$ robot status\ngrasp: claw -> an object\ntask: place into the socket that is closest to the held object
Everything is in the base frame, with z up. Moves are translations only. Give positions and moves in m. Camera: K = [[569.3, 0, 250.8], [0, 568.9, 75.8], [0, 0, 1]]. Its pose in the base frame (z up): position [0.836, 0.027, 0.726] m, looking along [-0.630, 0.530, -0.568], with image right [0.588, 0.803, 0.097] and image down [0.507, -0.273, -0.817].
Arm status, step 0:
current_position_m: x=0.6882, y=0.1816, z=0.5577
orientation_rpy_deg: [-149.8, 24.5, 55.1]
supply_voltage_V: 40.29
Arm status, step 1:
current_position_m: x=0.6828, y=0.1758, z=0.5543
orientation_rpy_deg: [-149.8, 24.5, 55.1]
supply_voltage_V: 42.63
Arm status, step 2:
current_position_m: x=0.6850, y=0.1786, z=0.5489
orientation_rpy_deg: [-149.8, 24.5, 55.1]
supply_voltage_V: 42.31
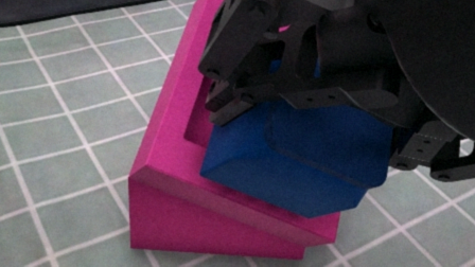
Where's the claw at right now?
x=0.6850, y=0.1786, z=0.5489
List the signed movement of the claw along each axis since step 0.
x=-0.0032, y=-0.0030, z=-0.0088
